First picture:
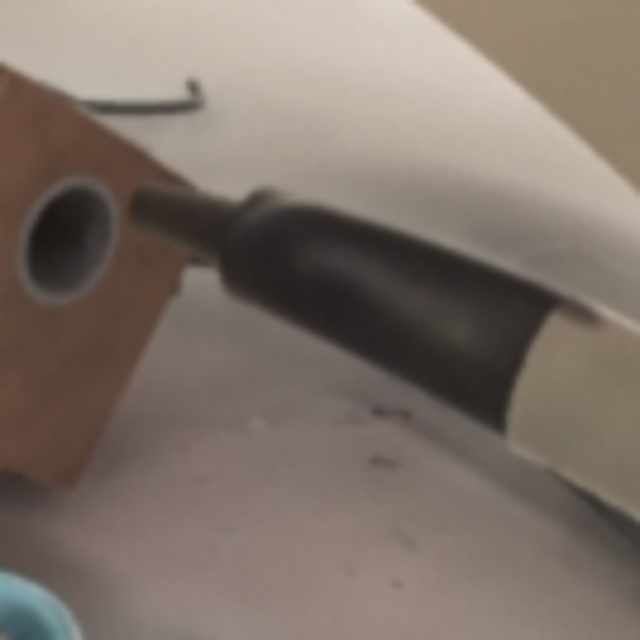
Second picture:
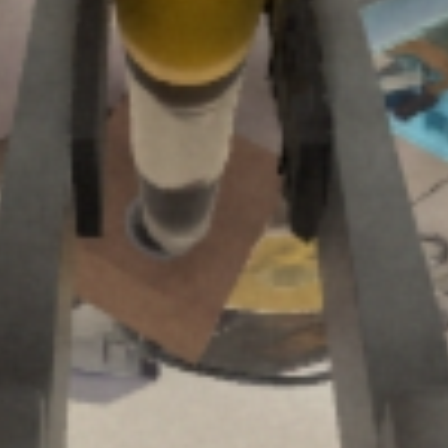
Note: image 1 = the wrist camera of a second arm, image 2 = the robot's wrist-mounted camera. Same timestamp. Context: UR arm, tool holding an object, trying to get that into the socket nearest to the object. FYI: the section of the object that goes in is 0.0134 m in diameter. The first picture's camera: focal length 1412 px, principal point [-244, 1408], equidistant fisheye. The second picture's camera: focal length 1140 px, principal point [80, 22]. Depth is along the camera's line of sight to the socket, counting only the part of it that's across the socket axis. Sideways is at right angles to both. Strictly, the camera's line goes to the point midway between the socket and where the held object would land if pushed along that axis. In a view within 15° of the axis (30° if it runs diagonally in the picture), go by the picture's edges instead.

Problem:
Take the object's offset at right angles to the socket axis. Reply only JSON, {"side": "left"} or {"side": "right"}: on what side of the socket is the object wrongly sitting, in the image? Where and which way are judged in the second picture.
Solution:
{"side": "right"}
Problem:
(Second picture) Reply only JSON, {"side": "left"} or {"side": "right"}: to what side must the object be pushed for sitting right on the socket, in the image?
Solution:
{"side": "left"}
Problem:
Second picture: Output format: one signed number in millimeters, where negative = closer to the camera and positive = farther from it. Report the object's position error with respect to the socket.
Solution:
-8
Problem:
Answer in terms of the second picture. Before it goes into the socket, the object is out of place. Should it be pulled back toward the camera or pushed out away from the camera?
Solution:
Pushed out
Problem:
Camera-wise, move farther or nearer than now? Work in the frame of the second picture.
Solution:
Farther
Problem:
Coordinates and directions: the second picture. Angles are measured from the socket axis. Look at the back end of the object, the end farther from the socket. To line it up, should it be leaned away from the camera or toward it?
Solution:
Away
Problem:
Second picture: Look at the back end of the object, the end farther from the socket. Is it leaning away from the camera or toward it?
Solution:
Toward it
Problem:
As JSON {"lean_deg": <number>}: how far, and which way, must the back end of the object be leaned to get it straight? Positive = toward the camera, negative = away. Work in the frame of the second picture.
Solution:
{"lean_deg": -2}
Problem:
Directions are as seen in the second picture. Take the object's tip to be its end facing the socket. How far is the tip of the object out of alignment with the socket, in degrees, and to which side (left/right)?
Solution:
6 degrees, right
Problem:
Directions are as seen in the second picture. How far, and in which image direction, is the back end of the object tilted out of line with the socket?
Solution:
6° to the left
